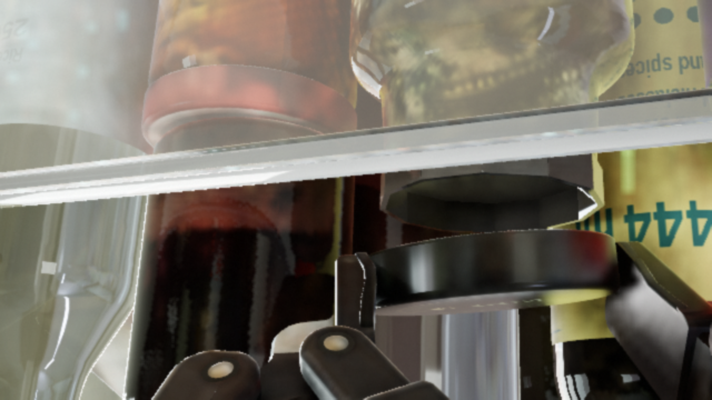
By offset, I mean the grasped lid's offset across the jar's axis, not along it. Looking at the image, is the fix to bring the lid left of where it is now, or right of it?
The fix is to bring it right.
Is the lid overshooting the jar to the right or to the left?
left
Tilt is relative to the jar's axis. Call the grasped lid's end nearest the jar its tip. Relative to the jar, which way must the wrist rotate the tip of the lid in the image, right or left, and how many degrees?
Right, 6.3 degrees
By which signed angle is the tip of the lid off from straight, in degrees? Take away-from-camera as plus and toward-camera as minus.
-4.2°
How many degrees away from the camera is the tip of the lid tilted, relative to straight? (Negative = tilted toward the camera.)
-4.2°
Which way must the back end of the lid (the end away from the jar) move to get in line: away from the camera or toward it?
Toward it
